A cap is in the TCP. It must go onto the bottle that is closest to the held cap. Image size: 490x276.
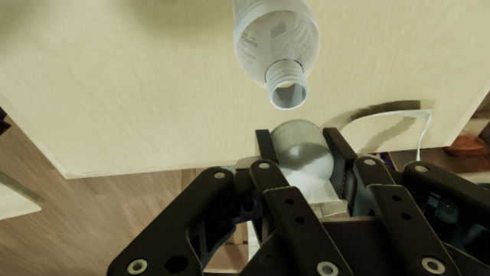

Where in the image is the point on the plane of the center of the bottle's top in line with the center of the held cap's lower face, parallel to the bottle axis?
(284, 97)
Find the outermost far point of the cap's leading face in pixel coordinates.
(300, 166)
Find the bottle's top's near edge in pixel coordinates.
(285, 81)
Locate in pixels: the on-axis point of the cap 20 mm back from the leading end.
(302, 165)
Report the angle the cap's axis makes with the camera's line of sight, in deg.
34°
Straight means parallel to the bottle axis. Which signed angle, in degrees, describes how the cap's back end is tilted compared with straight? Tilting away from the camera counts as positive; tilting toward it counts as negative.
-17°
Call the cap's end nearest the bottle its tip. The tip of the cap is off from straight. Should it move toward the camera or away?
toward
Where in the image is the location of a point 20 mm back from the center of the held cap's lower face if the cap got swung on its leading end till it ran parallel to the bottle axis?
(301, 174)
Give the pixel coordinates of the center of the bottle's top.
(289, 95)
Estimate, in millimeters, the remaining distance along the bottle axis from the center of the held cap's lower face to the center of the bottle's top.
39.4 mm
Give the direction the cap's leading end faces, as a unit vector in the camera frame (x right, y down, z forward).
[-0.05, -0.52, 0.85]
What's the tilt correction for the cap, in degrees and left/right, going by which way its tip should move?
4° right
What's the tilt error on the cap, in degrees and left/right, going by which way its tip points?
4° left
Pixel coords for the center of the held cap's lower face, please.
(294, 144)
